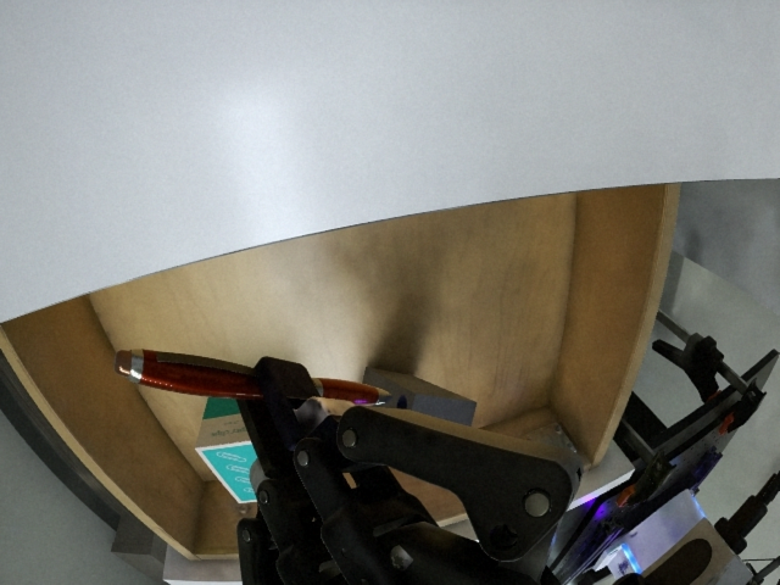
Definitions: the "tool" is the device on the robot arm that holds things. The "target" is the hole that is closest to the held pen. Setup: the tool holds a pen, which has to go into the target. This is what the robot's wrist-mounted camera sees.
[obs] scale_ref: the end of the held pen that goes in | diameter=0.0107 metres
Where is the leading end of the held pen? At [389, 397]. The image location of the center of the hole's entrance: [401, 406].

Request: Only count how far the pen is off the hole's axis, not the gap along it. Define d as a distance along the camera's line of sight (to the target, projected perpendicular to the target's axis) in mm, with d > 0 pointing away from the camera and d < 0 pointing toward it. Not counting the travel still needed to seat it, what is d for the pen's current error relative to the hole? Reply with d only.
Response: -2
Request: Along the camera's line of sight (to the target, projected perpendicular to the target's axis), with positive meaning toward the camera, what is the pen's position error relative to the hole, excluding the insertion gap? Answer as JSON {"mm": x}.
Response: {"mm": 2}
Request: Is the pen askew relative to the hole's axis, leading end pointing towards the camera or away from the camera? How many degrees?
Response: Away, 29.8°
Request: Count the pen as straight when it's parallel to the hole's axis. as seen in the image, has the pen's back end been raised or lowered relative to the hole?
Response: it's been lowered.
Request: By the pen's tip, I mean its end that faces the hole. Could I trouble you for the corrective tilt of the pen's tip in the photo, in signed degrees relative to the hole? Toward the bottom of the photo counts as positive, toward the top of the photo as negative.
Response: +4.1°
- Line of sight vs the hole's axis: 64.8°
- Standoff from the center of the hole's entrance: 9 mm
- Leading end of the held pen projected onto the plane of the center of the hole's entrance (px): [404, 399]
